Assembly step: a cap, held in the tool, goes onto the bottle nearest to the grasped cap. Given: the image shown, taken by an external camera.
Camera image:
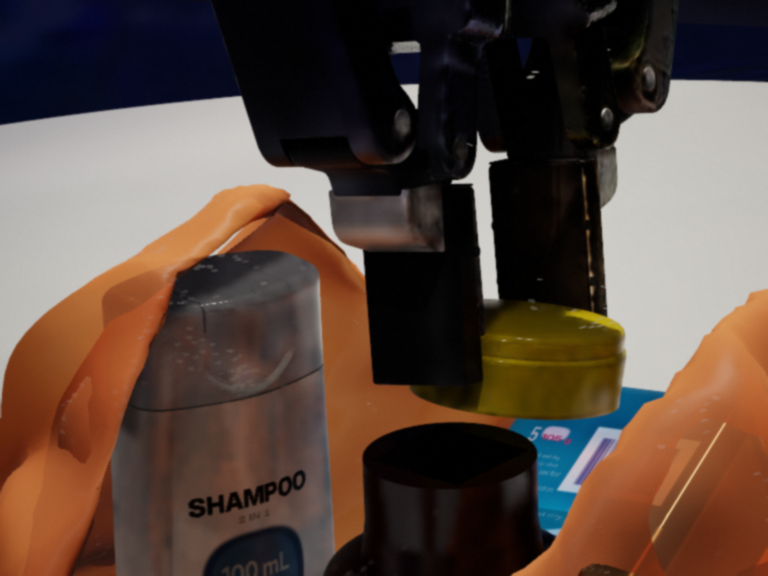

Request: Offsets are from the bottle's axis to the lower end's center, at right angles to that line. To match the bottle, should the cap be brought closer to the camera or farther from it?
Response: Closer
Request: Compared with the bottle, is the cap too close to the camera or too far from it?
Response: Too far
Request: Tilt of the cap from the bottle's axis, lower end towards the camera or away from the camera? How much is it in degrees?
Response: towards, 9°
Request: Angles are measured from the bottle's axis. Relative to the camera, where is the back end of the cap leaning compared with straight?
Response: Away from the camera
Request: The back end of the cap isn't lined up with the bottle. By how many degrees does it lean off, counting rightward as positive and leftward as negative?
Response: +6°
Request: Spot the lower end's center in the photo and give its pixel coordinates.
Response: [514, 395]
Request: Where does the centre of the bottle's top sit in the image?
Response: [449, 454]
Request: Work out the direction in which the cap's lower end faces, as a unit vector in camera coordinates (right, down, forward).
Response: [-0.08, 0.98, 0.18]
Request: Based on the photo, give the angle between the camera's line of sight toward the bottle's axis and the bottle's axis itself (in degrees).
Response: 67°
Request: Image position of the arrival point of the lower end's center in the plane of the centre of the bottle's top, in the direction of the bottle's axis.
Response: [514, 429]
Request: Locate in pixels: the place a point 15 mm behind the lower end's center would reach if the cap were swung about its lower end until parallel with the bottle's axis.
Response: [512, 321]
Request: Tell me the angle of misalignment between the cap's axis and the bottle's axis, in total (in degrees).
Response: 11°
